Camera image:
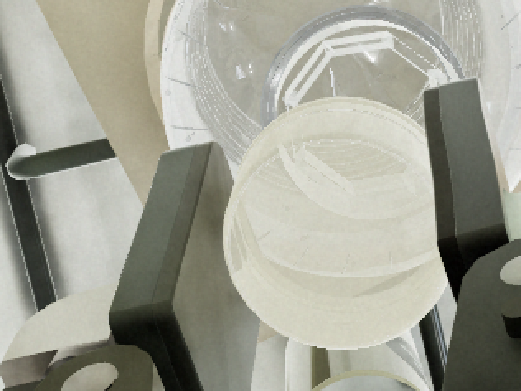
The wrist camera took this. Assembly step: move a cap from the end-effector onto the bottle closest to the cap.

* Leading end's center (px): (344, 204)
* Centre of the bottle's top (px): (371, 121)
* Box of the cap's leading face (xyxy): [234, 97, 456, 307]
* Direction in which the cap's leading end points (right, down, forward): [0.06, -0.21, 0.98]
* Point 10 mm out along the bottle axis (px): (377, 134)

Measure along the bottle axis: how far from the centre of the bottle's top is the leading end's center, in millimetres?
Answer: Can't tell exactly when looking along the axis: about 1 to 18 mm. A side view would help.
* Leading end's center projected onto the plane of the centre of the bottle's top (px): (343, 197)

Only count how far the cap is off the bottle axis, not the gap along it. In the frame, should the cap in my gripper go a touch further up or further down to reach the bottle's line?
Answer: up

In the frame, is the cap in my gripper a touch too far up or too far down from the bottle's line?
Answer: down

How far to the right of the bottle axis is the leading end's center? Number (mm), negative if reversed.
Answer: -3.6

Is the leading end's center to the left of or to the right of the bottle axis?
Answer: Left

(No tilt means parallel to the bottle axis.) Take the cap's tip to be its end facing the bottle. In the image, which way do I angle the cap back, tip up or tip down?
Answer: Tip down

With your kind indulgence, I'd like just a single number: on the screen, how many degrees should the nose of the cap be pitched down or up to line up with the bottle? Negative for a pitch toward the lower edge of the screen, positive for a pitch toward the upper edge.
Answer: -8.8°
